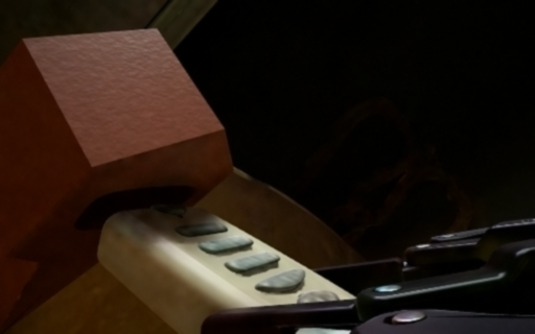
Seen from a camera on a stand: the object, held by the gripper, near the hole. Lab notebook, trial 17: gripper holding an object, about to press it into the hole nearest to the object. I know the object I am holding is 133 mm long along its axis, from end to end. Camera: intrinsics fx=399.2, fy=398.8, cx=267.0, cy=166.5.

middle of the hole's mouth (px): (141, 206)
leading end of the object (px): (153, 231)
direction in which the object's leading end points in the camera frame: [-0.80, -0.40, 0.45]
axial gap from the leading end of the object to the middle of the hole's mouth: 9.8 mm
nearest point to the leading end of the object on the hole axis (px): (154, 229)
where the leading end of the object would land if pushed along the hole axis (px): (140, 207)

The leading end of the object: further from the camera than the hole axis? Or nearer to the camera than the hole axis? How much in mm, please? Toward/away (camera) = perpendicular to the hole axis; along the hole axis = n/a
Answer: 0.6 mm further

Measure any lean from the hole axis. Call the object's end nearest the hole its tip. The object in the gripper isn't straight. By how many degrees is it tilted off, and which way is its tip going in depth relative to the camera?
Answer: 22.1°, tip away from the camera

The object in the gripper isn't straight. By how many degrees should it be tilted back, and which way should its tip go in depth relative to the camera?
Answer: 22.1°, tip toward the camera

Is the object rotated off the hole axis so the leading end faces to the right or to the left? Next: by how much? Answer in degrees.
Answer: 19.4° left

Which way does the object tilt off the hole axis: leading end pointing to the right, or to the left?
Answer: left
